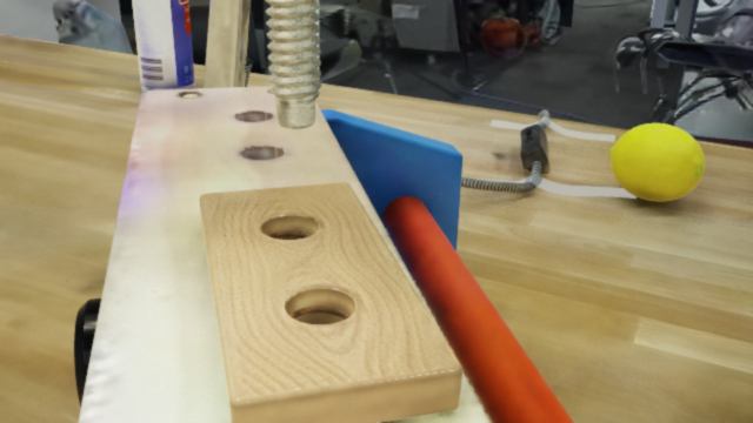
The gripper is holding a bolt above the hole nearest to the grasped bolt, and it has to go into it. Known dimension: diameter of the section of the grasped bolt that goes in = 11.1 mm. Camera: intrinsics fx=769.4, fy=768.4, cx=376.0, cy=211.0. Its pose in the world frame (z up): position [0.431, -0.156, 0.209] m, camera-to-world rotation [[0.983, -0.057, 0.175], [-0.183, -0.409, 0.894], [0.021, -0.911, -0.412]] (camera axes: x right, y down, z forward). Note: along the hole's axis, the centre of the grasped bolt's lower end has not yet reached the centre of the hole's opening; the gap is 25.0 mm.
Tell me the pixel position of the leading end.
(296, 124)
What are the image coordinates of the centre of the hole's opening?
(290, 226)
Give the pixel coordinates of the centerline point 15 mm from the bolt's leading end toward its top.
(294, 58)
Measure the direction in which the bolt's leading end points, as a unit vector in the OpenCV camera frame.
[-0.01, 0.90, 0.43]
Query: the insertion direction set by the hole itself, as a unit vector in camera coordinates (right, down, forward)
[-0.02, 0.91, 0.41]
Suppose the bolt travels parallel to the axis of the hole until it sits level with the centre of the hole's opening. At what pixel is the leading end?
(299, 224)
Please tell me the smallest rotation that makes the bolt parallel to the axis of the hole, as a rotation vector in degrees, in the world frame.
[-1, 1, 0]
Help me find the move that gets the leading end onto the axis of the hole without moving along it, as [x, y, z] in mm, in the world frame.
[-2.1, -0.8, 0.0]
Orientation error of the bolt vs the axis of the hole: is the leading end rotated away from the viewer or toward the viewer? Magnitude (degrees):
1° away
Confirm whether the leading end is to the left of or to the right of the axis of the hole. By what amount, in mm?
2.1 mm right
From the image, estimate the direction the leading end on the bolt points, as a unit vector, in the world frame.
[0.01, 0.02, -1.00]
